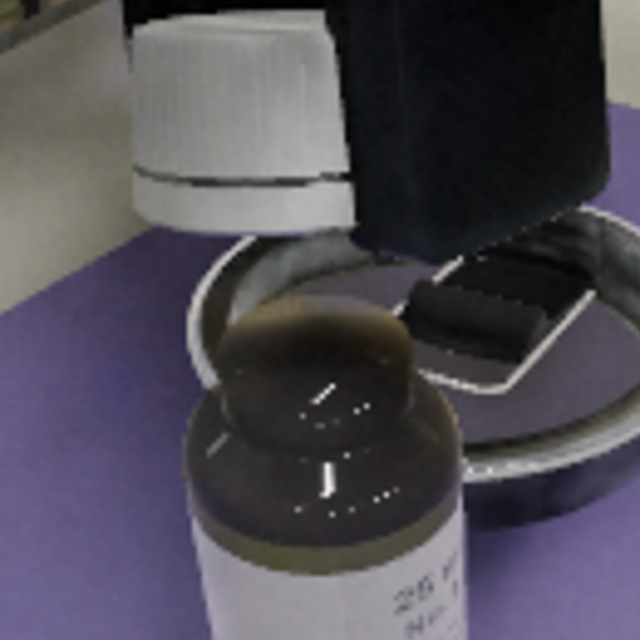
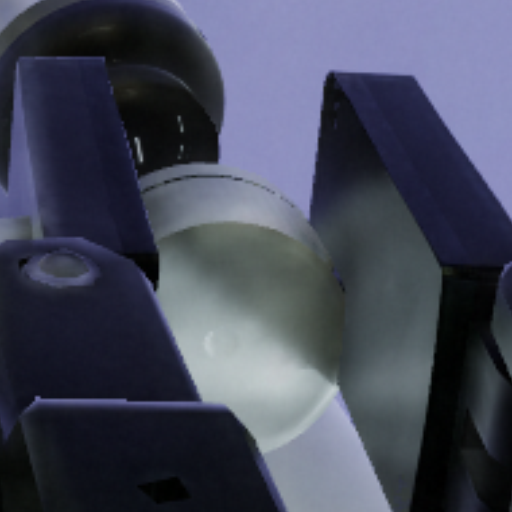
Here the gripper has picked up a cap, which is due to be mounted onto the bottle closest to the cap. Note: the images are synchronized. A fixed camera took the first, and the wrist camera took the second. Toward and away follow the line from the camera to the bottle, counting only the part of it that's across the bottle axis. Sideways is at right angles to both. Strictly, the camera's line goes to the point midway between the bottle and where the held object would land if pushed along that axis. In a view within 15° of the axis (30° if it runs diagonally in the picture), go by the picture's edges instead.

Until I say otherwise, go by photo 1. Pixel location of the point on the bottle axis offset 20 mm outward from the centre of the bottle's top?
(300, 121)
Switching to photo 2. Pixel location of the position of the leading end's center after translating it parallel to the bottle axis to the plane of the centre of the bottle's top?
(141, 195)
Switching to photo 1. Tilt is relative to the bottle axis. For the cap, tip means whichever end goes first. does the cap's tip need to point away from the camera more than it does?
yes
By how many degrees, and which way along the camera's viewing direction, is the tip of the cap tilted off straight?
16° toward the camera
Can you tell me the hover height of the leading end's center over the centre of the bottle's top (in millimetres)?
15
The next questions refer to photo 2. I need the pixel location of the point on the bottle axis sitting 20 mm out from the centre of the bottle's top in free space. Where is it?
(211, 285)
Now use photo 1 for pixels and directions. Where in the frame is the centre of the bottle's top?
(314, 346)
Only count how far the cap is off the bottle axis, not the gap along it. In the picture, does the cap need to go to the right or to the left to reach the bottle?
It needs to go to the right.
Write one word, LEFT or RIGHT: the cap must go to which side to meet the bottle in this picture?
RIGHT
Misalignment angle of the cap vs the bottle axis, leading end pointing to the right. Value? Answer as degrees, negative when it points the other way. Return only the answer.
-1
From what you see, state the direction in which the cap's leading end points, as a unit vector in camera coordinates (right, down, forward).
[-0.01, 0.98, 0.21]
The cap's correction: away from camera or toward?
Away from the camera.
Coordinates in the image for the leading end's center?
(280, 202)
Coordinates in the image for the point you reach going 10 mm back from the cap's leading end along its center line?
(275, 67)
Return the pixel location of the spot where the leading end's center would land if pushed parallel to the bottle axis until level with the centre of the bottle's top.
(292, 366)
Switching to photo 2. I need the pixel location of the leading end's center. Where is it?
(195, 281)
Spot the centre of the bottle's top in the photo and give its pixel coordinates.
(135, 166)
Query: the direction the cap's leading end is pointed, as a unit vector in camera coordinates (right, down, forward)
[0.01, -0.29, 0.96]
